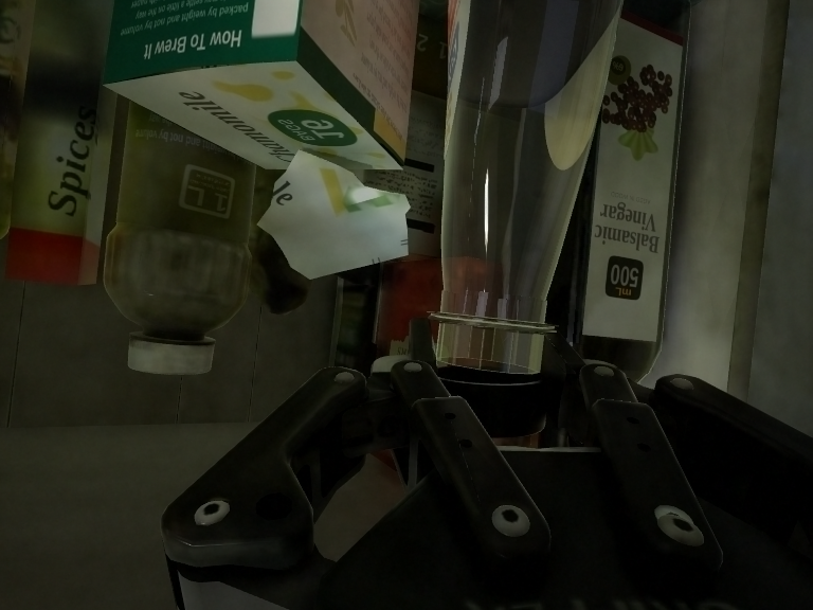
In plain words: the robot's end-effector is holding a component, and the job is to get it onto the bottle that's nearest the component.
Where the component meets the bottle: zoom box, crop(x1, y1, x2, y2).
crop(370, 250, 590, 470)
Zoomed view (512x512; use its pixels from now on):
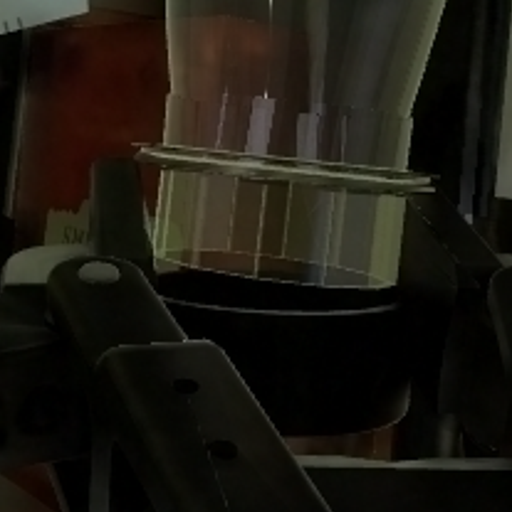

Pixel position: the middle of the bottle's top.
(269, 266)

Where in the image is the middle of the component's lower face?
(268, 287)

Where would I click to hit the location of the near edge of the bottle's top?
(268, 280)

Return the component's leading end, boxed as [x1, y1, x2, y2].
[127, 267, 416, 314]

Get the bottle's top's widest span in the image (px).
243

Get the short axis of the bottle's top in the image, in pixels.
25

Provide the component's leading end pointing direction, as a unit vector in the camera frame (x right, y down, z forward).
[0.03, -1.00, -0.01]

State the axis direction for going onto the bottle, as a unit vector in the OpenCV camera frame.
[0.11, -0.99, 0.01]

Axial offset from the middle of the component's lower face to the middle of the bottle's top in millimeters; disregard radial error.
3.0 mm

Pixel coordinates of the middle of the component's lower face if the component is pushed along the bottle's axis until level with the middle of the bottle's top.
(271, 267)

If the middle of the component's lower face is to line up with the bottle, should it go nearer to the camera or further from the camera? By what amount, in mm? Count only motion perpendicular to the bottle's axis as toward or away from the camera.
Unclear from this view: somewhere between 7.0 mm nearer and 8.0 mm further. A closer look or another angle would help.

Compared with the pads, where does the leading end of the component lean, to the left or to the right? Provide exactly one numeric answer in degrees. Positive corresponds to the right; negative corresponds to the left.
0

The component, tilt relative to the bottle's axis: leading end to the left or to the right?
Left

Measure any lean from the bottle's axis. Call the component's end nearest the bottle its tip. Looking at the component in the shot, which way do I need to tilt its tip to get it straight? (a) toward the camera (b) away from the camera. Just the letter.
b

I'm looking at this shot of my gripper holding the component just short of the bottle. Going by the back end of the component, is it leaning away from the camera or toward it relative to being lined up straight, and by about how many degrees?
Away from the camera, 2°
